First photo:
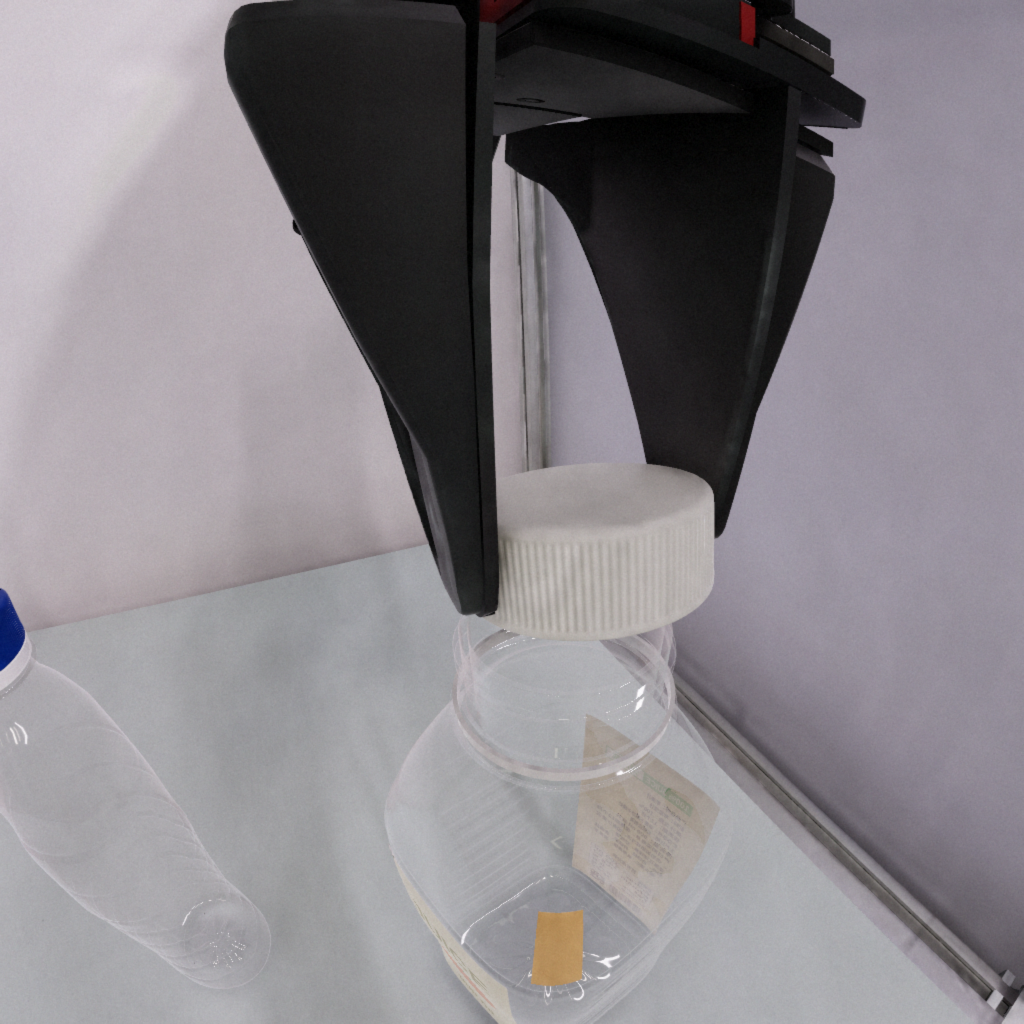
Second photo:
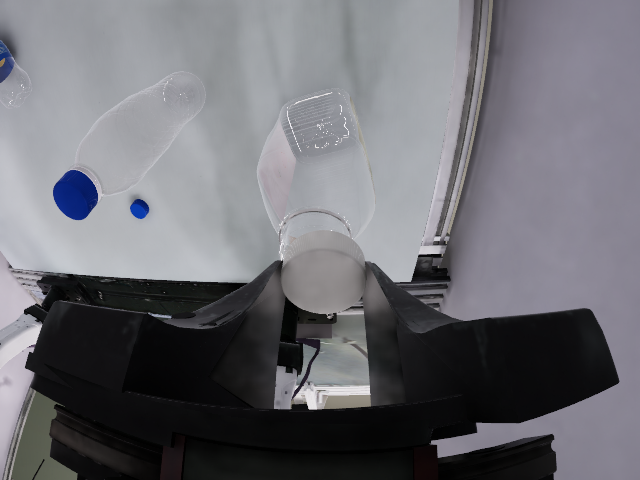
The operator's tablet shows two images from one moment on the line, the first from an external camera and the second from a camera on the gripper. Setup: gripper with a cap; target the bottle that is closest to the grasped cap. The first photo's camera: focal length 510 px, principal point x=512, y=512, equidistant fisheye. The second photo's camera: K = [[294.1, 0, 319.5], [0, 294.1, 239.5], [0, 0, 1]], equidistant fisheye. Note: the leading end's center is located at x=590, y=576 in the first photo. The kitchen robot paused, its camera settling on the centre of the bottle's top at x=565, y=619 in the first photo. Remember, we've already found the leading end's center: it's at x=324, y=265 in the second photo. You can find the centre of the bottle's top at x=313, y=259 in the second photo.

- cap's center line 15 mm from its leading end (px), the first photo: x=584, y=493
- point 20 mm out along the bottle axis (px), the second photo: x=312, y=288
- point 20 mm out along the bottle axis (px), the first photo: x=567, y=515
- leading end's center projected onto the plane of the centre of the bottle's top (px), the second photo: x=324, y=256
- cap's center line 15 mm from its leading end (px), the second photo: x=323, y=283
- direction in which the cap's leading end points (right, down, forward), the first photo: [0.11, 0.95, 0.28]
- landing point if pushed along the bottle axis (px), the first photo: x=588, y=604
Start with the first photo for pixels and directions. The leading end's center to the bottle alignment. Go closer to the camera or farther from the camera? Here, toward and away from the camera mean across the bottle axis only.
closer
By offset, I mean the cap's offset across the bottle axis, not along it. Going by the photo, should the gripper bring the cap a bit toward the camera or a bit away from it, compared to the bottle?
A bit toward the camera, 4.6 mm.
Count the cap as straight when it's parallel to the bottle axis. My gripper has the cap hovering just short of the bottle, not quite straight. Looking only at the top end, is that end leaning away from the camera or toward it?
Away from the camera.
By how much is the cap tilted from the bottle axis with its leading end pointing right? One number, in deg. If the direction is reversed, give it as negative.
+5
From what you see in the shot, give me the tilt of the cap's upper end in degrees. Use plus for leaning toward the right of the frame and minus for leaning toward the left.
-5°
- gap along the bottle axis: 6.0 mm
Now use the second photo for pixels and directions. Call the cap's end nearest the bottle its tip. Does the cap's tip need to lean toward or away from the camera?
It needs to lean toward the camera.
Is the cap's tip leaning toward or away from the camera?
It's leaning away from the camera.
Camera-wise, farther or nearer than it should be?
Nearer
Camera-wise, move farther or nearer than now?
Farther
